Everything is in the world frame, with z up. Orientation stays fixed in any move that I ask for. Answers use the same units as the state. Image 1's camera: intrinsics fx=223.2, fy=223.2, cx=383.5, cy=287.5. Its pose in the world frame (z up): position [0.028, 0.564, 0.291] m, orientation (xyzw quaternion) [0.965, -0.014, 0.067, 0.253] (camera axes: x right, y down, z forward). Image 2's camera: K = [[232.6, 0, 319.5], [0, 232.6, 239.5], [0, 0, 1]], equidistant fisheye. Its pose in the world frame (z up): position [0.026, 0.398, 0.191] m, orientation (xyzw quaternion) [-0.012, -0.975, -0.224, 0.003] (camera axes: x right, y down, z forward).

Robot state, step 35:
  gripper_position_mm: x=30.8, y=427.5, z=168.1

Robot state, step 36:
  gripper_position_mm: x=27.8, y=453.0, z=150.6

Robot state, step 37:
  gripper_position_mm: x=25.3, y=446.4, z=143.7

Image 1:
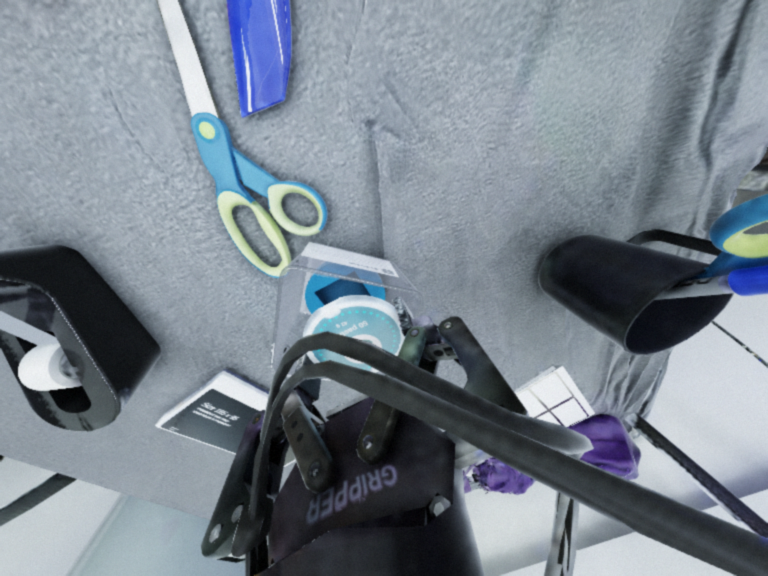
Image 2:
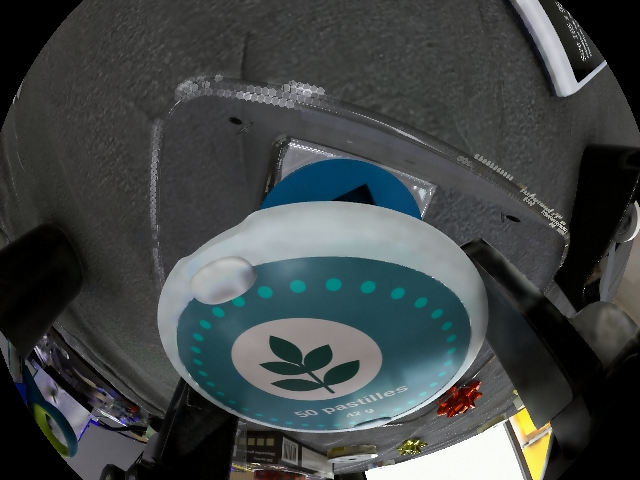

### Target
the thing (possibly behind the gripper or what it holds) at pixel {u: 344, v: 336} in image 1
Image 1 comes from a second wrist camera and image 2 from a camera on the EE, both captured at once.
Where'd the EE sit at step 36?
x=27.8, y=453.0, z=150.6

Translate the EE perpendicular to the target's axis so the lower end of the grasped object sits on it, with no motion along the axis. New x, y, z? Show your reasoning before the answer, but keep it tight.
Now at x=25.3, y=446.4, z=143.7
Move by x=-9.4, y=1.5, z=0.0
x: 25.3 - 9.4 = 15.9
y: 446.4 + 1.5 = 447.9
z: 143.7 + 0.0 = 143.7
=> x=15.9, y=447.9, z=143.7

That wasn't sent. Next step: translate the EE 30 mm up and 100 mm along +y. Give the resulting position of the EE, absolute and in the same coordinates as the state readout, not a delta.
x=25.3, y=546.4, z=173.7
